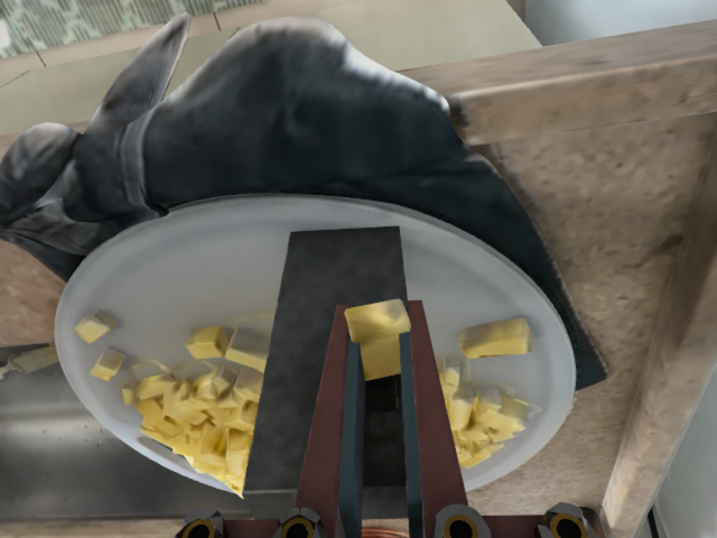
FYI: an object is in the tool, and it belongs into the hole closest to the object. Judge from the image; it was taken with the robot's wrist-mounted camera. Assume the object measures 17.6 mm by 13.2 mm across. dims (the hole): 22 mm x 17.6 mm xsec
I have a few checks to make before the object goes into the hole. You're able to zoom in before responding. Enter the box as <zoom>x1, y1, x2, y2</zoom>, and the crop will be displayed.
<zoom>300, 280, 500, 480</zoom>
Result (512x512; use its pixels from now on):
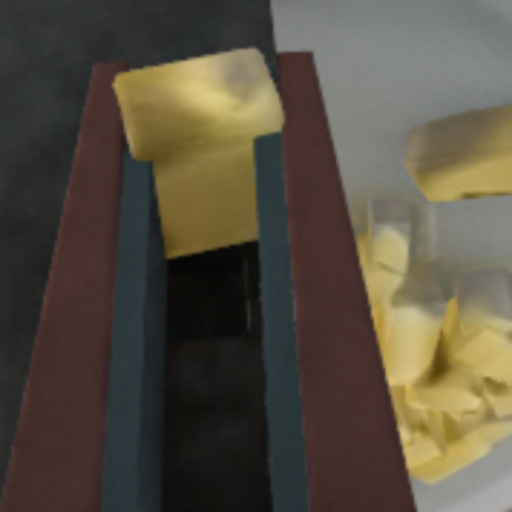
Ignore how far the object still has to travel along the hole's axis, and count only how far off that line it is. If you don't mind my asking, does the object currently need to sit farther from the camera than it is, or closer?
closer
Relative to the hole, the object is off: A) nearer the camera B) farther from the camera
B
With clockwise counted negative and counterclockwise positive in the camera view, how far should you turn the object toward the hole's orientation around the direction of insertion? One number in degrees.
-12.0°
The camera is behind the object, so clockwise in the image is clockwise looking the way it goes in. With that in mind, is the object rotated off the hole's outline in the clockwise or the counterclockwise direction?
It's rotated off in the counterclockwise direction.
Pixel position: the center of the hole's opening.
(157, 277)
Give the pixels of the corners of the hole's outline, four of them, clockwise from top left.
(71, 223), (242, 216), (251, 336), (64, 343)
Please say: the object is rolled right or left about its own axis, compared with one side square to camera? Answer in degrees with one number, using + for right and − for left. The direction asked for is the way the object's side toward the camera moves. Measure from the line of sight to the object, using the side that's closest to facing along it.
11.8
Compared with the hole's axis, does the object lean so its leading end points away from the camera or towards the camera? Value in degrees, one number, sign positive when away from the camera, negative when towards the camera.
0.2
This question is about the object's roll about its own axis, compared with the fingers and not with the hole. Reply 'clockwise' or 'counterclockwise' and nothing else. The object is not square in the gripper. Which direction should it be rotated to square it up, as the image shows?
clockwise
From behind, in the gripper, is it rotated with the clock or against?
against
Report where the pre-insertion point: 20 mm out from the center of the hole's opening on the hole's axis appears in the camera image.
(146, 171)
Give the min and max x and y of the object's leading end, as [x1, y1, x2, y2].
[123, 153, 290, 267]
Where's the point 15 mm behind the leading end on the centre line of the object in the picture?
(200, 124)
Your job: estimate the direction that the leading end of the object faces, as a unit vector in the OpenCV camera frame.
[0.06, 0.76, 0.65]
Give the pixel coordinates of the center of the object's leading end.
(204, 207)
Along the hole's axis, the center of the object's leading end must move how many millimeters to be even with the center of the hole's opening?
7.4 mm
